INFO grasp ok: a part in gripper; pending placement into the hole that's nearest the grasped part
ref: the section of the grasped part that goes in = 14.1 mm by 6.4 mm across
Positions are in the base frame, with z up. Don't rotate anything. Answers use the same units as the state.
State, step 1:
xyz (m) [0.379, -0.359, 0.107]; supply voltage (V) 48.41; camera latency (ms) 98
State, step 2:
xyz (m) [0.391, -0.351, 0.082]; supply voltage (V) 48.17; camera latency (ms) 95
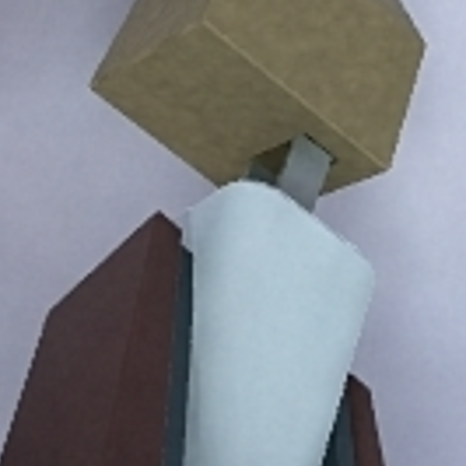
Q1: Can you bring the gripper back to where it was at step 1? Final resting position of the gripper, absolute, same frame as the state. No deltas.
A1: [0.379, -0.359, 0.107]
